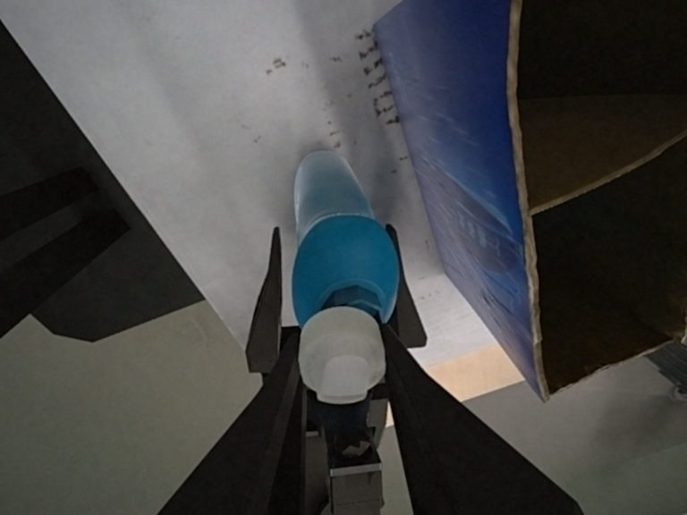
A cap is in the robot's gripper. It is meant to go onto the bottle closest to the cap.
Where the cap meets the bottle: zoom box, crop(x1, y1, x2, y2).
crop(230, 260, 420, 450)
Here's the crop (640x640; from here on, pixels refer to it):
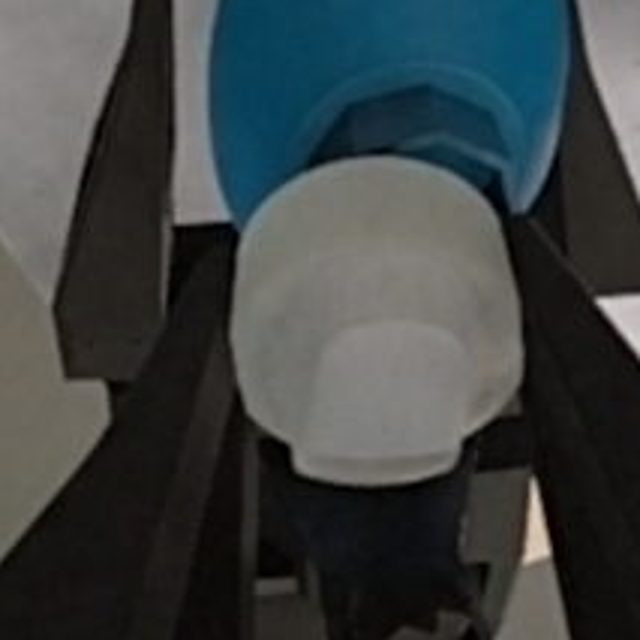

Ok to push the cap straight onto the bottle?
No. Tilt the cap's tail end 4° right, pivoting on its leading end. Shift the cap 7 mm right and 1 mm toward the camera. Then slide it straight on.
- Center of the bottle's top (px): (420, 222)
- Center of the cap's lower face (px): (373, 265)
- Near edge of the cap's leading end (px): (349, 160)
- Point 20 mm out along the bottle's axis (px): (450, 349)
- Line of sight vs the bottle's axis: 42°
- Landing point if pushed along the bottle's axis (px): (368, 241)
